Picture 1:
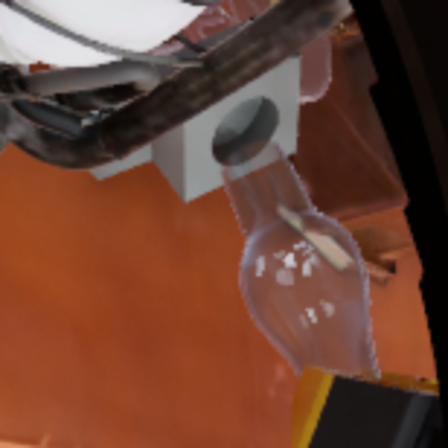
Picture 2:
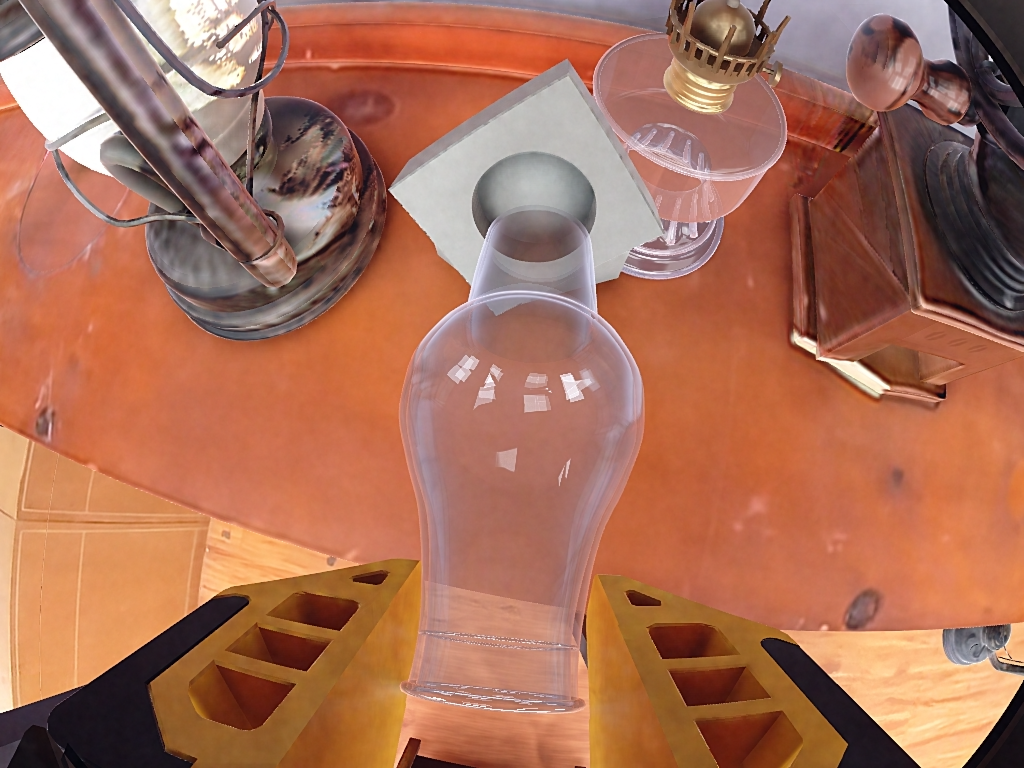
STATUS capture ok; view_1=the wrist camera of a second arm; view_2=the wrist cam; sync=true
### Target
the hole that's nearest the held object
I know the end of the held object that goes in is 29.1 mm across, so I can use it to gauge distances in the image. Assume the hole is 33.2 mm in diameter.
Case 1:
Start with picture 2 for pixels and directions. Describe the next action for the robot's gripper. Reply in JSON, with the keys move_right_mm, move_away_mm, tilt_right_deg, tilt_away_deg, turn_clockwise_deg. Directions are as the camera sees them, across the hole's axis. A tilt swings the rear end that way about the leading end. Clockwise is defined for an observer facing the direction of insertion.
{"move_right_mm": -2.0, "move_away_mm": -6.7, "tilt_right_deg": 0, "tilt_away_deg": -14, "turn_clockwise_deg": 0}
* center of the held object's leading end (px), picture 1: (251,160)
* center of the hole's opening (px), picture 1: (245,132)
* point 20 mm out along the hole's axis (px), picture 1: (275,170)
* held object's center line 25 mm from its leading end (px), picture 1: (278,221)
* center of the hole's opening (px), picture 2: (533,209)
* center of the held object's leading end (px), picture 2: (538,245)
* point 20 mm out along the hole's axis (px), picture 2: (530,246)
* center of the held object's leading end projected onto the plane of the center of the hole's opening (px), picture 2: (539,232)
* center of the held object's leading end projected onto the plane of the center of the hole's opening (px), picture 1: (240,146)
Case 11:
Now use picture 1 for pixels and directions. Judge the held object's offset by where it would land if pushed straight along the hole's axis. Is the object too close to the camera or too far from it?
Too far
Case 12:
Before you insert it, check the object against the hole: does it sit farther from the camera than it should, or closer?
Farther
